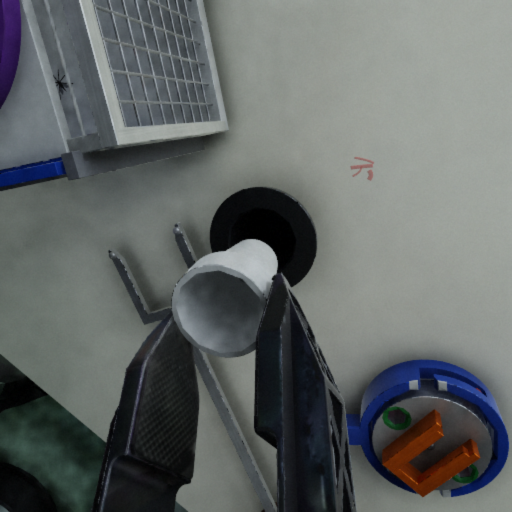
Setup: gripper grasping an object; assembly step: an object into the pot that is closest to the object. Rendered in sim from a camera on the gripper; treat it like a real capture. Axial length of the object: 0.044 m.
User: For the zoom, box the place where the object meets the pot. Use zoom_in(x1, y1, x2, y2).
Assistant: zoom_in(150, 160, 310, 320)
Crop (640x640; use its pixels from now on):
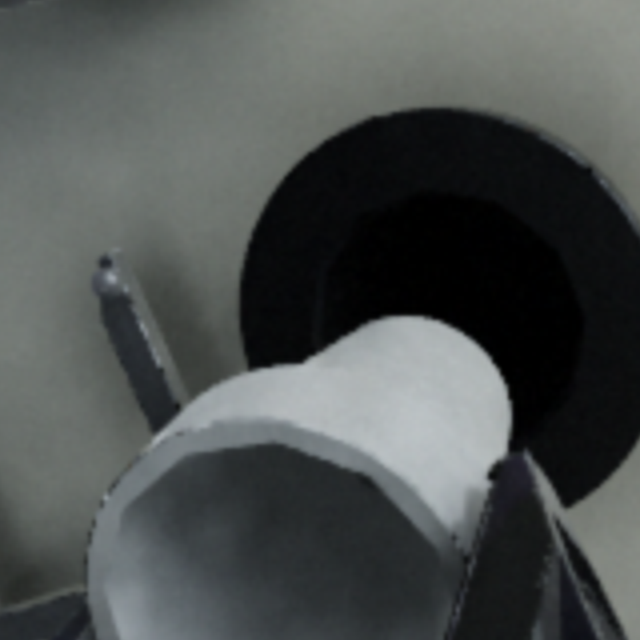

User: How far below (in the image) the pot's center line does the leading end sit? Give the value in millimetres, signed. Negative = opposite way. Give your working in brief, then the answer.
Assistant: Leading end at (414, 409), pot at (445, 329)
Gap along the axis ≈ 22.1 mm
Pushed straight in, it lands at (467, 347)
Its miss has a component of 15.9 px down in the image
Scale that way ≈ 8.48 px/mm
Offset = 15.9 / 8.48 = 1.9 mm
Answer: 1.9

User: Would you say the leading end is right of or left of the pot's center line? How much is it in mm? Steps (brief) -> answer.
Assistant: Leading end at (414, 409), pot at (445, 329)
Gap along the axis ≈ 22.1 mm
Pushed straight in, it lands at (467, 347)
Its miss has a component of 22.6 px right
Scale that way ≈ 8.61 px/mm
Offset = 22.6 / 8.61 = 2.6 mm
Answer: 2.6 mm right

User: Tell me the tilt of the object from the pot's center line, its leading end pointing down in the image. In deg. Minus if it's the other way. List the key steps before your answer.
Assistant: Leading end at (414, 409)
30 mm back along its center line: (329, 536)
If it were straight, that would be at (318, 520)
The difference has a component of 15.1 px down in the image
At about 10.75 px/mm, that's 15.1 / 10.75 = 1.4 mm
Its rear end leans asin(1.4 / 30) = 3° that way, so its leading end points up in the image
Answer: -3
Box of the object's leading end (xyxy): [317, 314, 512, 501]
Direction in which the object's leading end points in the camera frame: [0.24, -0.35, 0.91]
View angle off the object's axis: 26°
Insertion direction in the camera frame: [0.27, -0.30, 0.91]
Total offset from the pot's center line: 3.2 mm
